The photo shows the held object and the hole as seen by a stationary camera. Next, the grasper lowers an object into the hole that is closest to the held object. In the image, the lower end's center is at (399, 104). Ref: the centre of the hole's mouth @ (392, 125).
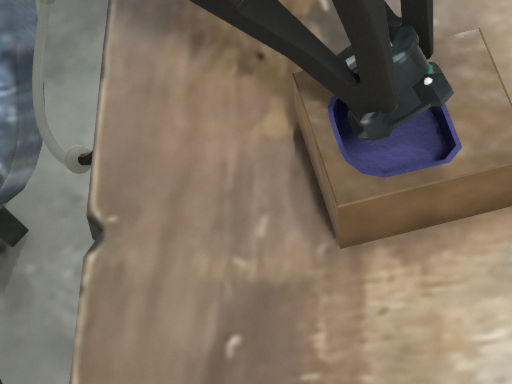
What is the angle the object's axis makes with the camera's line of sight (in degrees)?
66 degrees
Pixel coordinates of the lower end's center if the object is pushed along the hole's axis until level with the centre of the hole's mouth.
(400, 127)
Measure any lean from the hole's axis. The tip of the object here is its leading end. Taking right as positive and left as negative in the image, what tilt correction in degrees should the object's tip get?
-26°
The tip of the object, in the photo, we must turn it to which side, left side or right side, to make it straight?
left
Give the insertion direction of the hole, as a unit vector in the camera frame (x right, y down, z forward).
[0.08, 0.58, 0.81]
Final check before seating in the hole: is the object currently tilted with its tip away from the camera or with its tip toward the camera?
It is tilted with its tip 25° toward the camera.
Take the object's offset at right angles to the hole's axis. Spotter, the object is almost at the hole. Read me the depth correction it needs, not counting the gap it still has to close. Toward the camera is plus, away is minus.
-1 mm
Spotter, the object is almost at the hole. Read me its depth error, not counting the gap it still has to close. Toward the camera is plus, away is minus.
+1 mm
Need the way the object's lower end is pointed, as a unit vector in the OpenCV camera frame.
[0.50, 0.76, 0.41]
